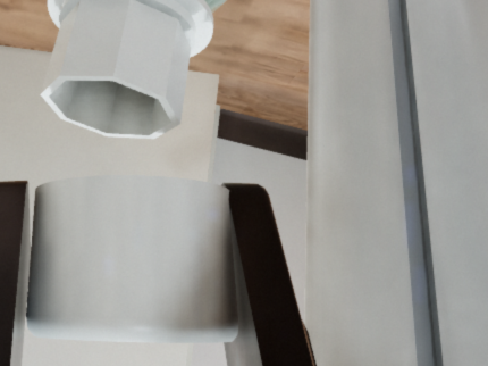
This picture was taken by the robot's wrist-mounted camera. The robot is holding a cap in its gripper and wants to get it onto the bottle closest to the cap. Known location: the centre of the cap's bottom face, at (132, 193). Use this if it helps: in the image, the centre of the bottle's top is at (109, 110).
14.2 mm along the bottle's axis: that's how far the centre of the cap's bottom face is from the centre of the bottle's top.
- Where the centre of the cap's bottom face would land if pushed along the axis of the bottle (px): (148, 109)
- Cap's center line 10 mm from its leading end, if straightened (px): (119, 263)

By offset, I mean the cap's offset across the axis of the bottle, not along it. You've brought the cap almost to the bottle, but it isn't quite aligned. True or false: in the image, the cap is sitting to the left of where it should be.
False

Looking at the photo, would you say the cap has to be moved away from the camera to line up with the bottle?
Yes

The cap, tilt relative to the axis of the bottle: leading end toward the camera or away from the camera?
Toward

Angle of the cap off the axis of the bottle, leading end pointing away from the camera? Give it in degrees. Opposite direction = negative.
-8

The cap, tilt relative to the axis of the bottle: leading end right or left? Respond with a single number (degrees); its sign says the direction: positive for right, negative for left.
-11
